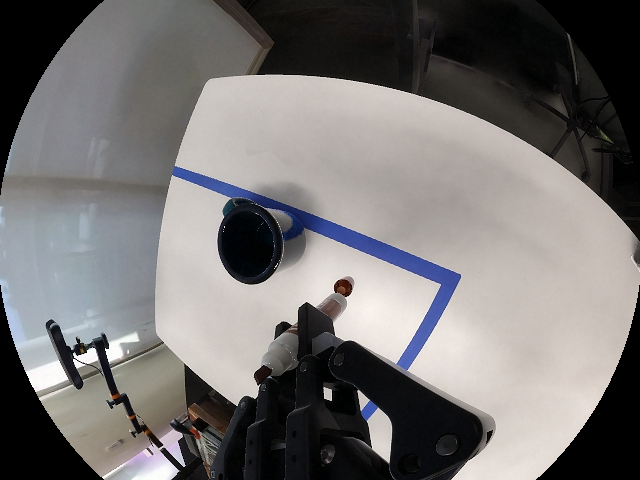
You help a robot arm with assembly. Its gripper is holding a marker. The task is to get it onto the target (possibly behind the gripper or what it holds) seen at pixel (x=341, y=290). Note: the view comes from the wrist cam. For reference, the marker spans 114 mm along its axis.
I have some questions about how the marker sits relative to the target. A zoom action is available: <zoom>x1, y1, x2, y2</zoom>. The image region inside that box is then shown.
<zoom>290, 250, 390, 350</zoom>
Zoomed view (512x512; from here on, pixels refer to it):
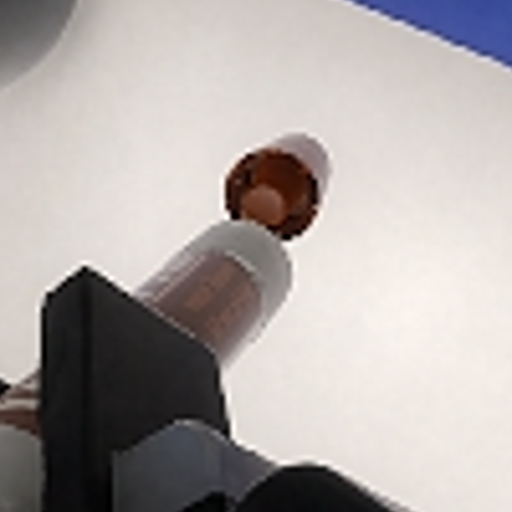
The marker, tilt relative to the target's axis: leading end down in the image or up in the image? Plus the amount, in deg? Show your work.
Leading end at (240, 271)
50 mm back along its center line: (124, 387)
If it were straight, that would be at (137, 398)
The difference has a component of 9.5 px up in the image
At about 7.11 px/mm, that's 9.5 / 7.11 = 1.3 mm
Its back end leans asin(1.3 / 50) = 1° that way, so its leading end points down in the image
Answer: Down, 1°
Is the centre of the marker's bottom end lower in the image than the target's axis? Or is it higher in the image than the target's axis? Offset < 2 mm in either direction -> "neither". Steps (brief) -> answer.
Leading end at (240, 271), target at (264, 205)
Gap along the axis ≈ 25.4 mm
Pushed straight on, it lands at (275, 226)
Its miss has a component of 20.4 px down in the image
Scale that way ≈ 5.16 px/mm
Offset = 20.4 / 5.16 = 4.0 mm
Answer: Lower
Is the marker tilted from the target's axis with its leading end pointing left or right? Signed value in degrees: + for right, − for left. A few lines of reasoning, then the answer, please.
Leading end at (240, 271)
50 mm back along its center line: (124, 387)
If it were straight, that would be at (137, 398)
The difference has a component of 12.7 px left
At about 7.71 px/mm, that's 12.7 / 7.71 = 1.6 mm
Its back end leans asin(1.6 / 50) = 2° that way, so its leading end points right
Answer: 2
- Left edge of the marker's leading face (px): (188, 265)
